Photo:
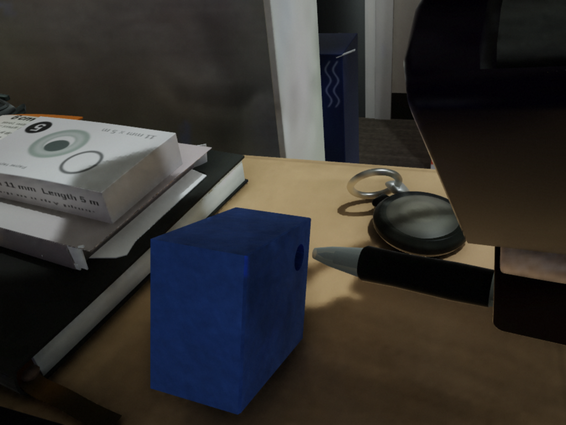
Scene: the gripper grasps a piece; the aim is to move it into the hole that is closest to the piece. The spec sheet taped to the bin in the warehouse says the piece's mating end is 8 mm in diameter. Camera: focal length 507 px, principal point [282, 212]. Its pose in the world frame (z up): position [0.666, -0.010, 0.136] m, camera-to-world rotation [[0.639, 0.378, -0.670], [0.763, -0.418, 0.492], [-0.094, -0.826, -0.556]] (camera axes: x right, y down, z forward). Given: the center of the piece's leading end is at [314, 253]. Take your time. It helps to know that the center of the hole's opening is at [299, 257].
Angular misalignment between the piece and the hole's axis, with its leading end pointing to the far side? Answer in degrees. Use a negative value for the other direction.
7

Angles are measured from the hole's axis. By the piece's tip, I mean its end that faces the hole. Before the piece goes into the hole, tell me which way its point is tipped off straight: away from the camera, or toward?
Away

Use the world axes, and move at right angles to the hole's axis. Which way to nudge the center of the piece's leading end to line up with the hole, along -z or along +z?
+z

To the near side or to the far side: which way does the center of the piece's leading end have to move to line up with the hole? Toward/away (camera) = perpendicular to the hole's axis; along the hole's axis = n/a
Near side

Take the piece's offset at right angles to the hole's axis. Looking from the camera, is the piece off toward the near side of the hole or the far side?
Far side

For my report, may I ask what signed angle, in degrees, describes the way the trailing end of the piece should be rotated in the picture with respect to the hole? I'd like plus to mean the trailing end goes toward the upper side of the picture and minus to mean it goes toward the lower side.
+2°

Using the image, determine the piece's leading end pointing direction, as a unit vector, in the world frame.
[-0.92, -0.38, -0.06]

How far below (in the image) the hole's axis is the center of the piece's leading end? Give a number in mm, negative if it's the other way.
-2

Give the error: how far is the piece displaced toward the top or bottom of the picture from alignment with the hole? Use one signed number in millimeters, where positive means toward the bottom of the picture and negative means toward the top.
-2 mm

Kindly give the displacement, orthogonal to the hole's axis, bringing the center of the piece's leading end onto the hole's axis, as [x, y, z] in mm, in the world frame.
[3.4, -6.2, 3.2]
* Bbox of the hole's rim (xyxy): [294, 243, 303, 270]
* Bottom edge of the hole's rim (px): [297, 271]
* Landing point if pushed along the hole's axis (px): [307, 251]
